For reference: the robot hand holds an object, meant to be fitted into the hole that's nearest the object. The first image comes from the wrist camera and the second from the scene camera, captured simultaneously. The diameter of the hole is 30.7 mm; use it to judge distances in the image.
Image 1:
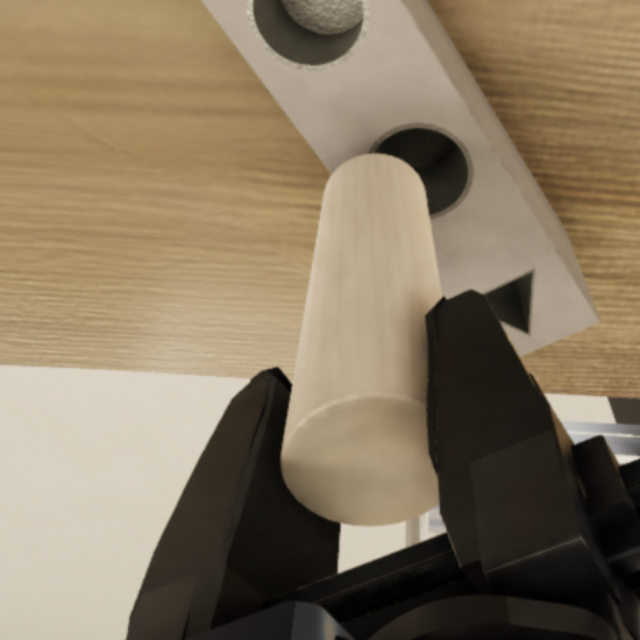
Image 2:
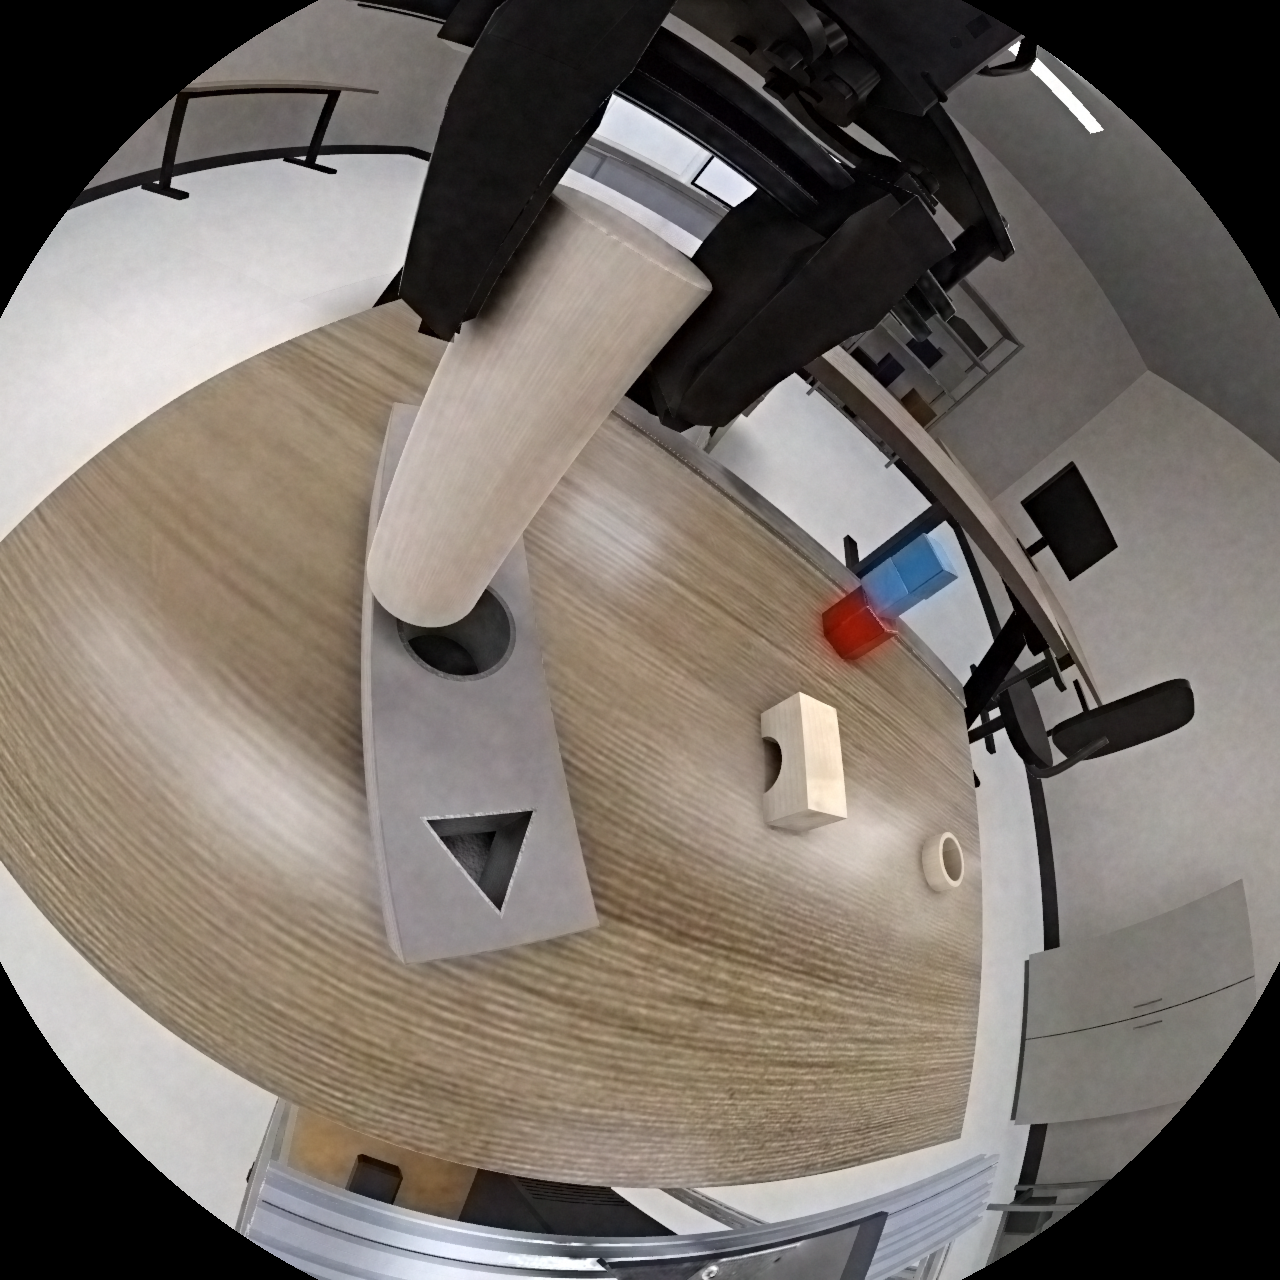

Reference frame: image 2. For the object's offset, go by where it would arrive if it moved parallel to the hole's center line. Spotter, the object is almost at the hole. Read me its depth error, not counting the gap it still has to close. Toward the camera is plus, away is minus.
-1.0 mm
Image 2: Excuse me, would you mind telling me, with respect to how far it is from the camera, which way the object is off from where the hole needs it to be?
Too far from the camera
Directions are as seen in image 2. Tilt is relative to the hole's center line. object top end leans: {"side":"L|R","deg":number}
{"side":"R","deg":4}
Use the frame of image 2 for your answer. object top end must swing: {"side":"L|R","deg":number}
{"side":"L","deg":4}
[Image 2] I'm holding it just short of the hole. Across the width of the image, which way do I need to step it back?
To the right.
